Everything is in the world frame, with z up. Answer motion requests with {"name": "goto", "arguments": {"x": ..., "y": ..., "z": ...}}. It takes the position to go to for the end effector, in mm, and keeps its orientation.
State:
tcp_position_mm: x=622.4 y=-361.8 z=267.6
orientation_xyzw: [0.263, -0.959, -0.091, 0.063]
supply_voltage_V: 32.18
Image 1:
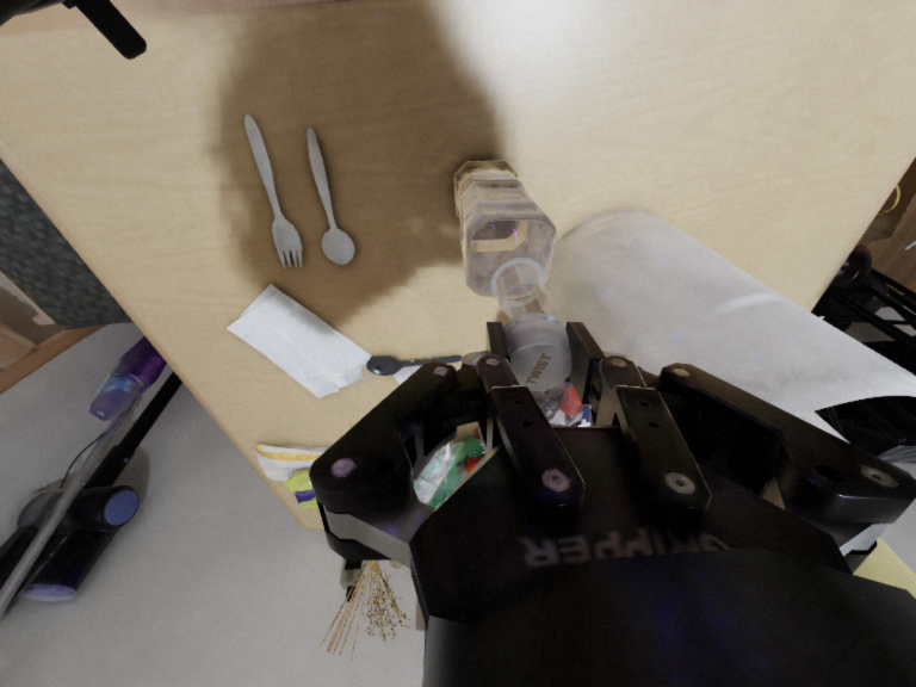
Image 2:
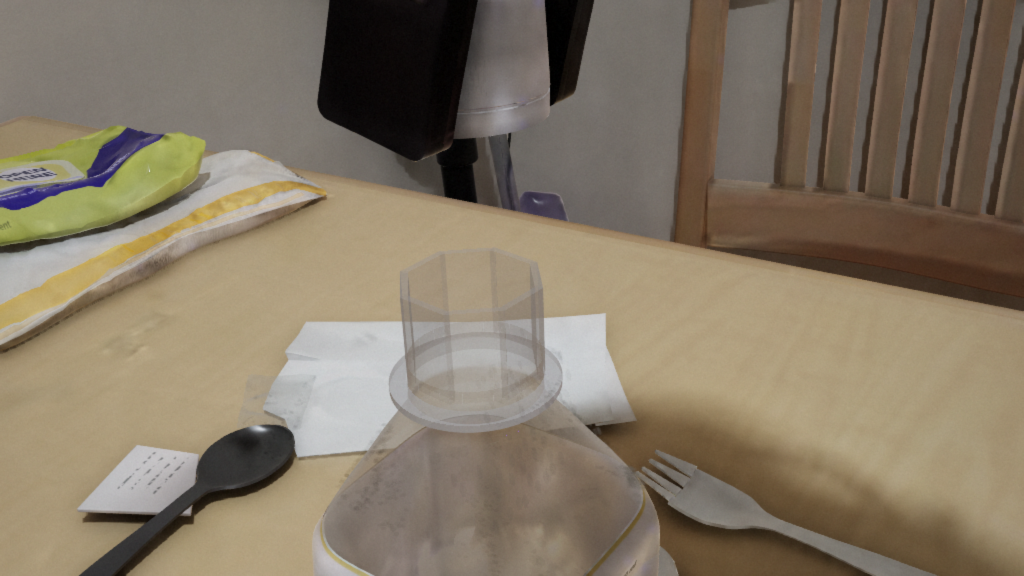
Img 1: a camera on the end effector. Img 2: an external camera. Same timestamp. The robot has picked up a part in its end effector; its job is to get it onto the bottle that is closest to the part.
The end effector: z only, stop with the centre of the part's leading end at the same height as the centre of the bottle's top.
{"name": "goto", "arguments": {"x": 622.4, "y": -361.8, "z": 237.6}}
